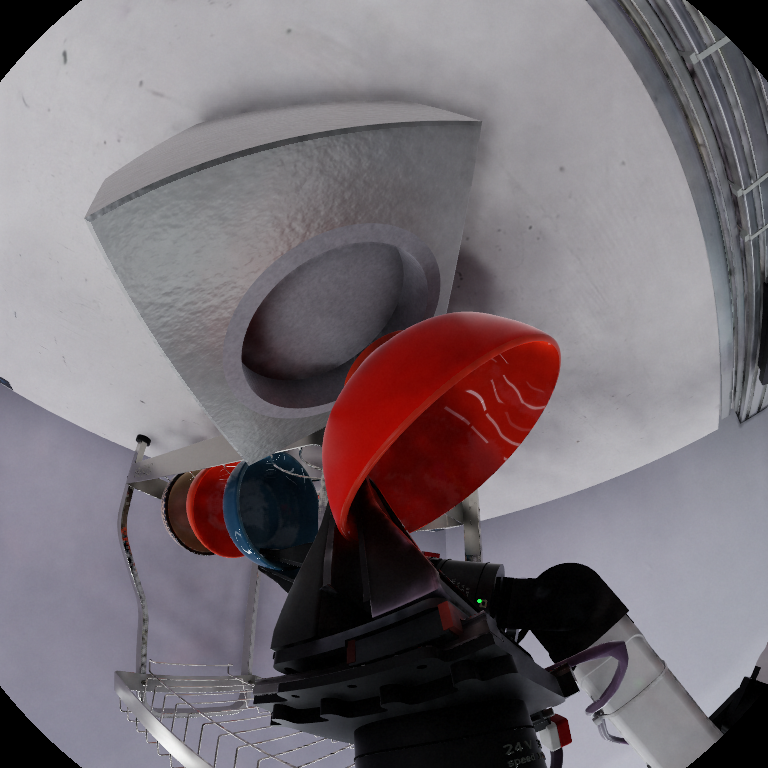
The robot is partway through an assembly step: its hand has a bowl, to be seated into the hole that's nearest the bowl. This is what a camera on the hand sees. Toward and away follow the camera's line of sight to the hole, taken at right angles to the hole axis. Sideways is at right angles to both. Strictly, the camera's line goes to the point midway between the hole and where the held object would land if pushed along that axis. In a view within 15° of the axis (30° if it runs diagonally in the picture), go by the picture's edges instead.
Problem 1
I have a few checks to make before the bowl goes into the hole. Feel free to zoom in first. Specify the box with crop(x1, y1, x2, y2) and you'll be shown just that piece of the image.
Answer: crop(180, 90, 610, 520)
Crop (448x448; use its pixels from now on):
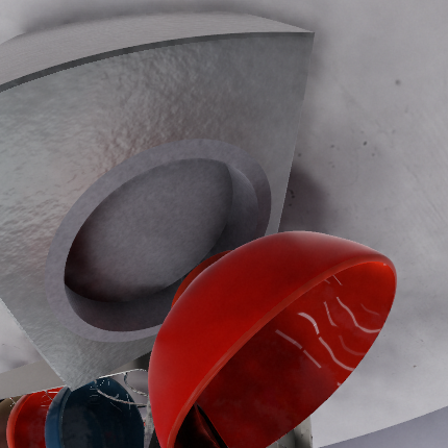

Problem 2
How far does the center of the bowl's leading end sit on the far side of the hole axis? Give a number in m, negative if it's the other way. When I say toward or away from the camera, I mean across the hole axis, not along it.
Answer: 0.0332

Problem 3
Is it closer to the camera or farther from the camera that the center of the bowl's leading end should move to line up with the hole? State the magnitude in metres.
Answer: 0.0332 m closer

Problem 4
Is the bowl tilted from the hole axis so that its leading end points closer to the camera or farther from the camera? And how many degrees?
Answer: 8° farther

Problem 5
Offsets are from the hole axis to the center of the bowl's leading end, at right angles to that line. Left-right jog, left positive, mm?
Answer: 6.0 mm

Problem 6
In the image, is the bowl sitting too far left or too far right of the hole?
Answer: Right

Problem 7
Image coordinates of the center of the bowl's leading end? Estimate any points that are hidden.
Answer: [216, 294]

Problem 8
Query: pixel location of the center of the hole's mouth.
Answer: [170, 257]

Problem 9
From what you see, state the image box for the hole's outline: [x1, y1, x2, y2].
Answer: [64, 158, 258, 331]

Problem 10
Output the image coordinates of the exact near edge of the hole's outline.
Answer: [114, 189]

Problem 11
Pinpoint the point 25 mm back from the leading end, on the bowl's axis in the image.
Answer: [249, 329]

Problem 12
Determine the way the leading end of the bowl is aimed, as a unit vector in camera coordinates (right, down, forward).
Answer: [-0.54, -0.60, 0.59]

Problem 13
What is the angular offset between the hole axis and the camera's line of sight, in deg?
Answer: 51

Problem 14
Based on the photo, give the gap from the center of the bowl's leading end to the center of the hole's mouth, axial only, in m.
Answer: 0.0077

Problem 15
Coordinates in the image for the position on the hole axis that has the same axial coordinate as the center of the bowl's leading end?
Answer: [179, 270]

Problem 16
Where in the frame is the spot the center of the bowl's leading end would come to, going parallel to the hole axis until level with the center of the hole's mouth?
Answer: [208, 283]

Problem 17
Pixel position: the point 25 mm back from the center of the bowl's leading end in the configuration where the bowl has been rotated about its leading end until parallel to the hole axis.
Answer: [248, 334]
